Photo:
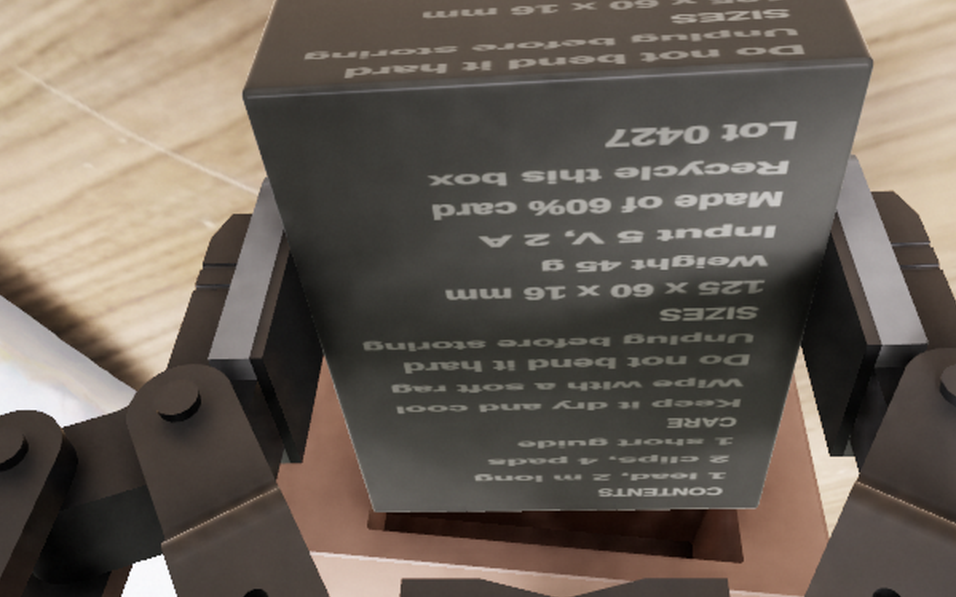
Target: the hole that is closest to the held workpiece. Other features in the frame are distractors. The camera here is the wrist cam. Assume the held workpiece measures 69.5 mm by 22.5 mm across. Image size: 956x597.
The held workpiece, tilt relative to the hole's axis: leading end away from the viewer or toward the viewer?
away

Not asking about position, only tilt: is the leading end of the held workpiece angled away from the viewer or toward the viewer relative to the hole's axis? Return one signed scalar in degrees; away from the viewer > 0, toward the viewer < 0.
3

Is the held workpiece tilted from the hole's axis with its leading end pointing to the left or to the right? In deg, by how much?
8° right

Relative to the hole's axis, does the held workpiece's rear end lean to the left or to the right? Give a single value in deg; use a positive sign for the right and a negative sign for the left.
-8

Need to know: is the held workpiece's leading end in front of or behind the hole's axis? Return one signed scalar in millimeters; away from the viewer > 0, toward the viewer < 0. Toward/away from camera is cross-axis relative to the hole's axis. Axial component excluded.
0

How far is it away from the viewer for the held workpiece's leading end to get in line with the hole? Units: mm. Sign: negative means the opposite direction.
0

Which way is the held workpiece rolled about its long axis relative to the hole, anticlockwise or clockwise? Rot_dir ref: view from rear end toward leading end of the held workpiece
anticlockwise

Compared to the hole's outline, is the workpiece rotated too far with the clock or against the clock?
against
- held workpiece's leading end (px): x=561, y=459
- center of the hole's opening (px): x=555, y=491
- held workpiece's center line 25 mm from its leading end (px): x=558, y=377
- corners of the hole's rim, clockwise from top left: x=384, y=425, x=729, y=456, x=744, y=563, x=366, y=529
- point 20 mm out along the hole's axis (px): x=568, y=430
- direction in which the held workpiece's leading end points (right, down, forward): [0.08, 0.68, 0.73]
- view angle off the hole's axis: 34°
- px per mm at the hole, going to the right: 5.1
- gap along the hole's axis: 10 mm
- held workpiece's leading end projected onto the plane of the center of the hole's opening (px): x=555, y=489
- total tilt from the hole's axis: 8°
